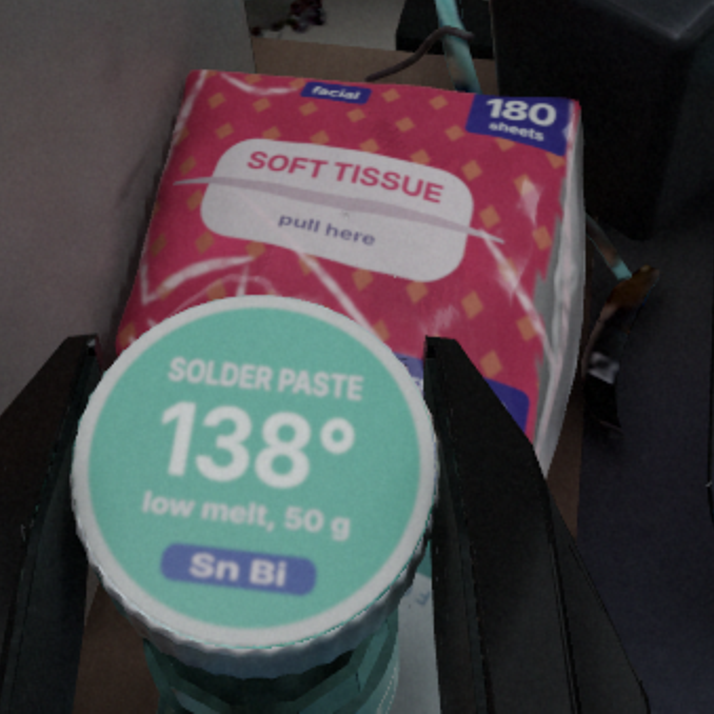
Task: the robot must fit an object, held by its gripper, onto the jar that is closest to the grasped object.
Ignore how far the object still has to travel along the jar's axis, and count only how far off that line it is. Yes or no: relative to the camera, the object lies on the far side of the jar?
No
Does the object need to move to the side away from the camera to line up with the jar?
Yes
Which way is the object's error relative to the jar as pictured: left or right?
Right
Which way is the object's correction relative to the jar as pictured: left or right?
Left
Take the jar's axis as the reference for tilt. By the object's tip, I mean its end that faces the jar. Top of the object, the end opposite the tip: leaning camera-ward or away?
Camera-ward
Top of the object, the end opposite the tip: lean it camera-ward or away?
Away
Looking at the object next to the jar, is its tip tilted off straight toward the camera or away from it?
Its tip is tilted off away from the camera.
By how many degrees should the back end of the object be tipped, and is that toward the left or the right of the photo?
3°, toward the left.
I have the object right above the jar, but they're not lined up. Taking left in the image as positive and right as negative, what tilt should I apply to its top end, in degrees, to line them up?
3°
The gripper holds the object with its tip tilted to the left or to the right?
The tip is tilted to the left.
